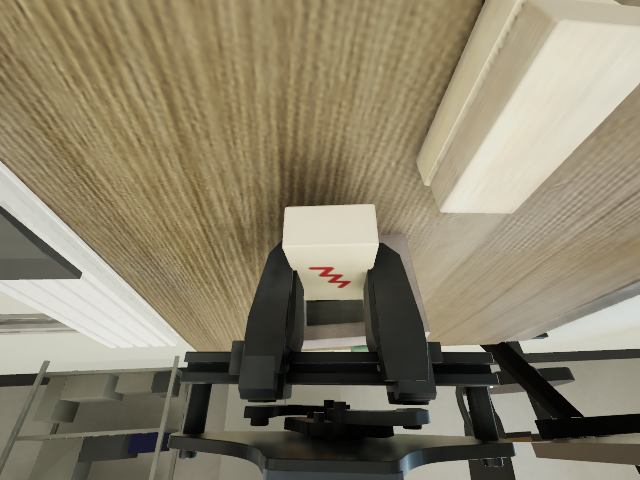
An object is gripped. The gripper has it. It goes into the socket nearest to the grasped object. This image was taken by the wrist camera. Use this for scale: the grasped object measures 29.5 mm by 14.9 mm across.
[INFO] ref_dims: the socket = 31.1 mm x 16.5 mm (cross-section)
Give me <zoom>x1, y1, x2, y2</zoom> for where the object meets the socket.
<zoom>220, 120, 450, 350</zoom>
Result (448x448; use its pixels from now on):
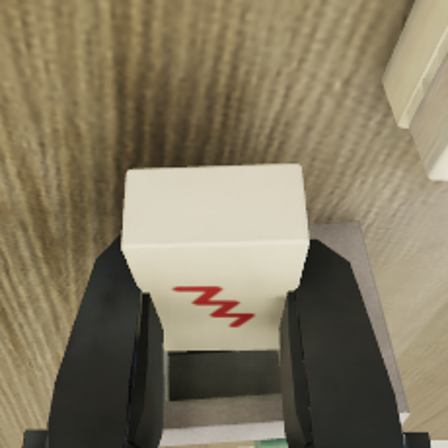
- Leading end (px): [222, 322]
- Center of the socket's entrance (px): [223, 366]
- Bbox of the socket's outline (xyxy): [163, 332, 288, 401]
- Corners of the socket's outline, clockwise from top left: [163, 340], [279, 332], [288, 393], [165, 401]
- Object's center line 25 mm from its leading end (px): [220, 285]
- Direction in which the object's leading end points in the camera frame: [0.06, 0.45, 0.89]
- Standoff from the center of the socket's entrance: 0.0102 m
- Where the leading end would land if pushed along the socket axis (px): [223, 338]
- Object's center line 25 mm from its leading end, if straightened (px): [219, 272]
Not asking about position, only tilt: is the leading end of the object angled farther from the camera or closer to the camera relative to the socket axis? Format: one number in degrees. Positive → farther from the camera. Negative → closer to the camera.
+7
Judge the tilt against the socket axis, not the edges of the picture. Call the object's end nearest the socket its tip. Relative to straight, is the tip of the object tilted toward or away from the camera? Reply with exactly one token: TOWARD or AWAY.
AWAY
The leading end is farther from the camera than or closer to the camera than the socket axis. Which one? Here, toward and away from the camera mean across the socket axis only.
Farther
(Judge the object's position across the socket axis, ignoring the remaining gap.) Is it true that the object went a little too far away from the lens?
Yes
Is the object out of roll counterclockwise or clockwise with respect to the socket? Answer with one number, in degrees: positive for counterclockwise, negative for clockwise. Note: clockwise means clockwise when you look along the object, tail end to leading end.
-3
